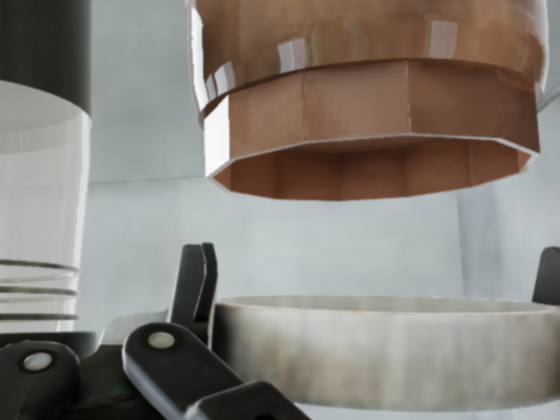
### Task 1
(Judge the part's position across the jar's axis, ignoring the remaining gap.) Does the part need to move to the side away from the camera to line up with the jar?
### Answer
No

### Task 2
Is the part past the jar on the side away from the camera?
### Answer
Yes

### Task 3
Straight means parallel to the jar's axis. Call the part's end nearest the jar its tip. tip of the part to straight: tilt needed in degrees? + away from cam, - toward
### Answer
+4°

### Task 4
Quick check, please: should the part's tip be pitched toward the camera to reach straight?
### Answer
No

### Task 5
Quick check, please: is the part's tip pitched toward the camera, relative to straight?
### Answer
Yes

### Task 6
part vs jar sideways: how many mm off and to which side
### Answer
1.1 mm, right

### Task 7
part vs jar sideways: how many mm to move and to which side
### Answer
1.1 mm, left

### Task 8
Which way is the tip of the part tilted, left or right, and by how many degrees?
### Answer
Right, 3 degrees
